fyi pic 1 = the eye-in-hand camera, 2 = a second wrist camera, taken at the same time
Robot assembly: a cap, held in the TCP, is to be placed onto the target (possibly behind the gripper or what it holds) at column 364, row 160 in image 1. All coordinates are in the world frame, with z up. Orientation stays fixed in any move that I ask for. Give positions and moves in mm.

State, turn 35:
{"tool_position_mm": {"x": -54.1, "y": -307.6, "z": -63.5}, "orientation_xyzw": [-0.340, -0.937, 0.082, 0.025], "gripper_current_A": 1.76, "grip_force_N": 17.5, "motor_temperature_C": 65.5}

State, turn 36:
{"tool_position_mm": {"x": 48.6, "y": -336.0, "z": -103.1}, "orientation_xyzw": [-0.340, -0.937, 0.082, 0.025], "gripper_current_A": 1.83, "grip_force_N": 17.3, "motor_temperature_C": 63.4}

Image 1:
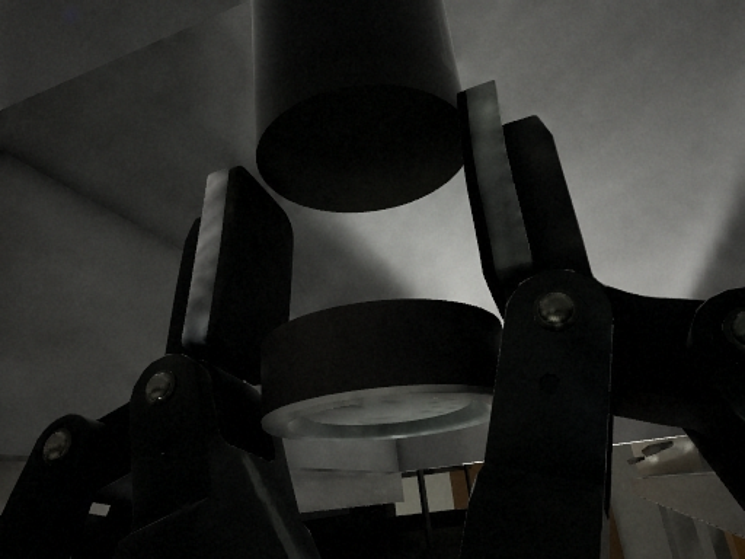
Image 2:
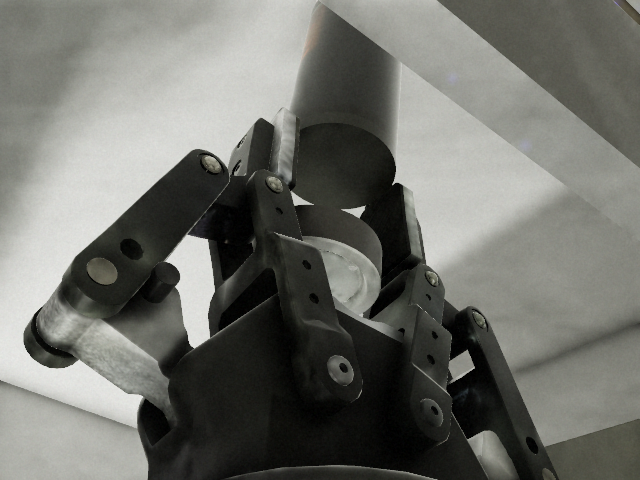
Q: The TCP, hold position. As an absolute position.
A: {"x": 48.6, "y": -336.0, "z": -103.1}
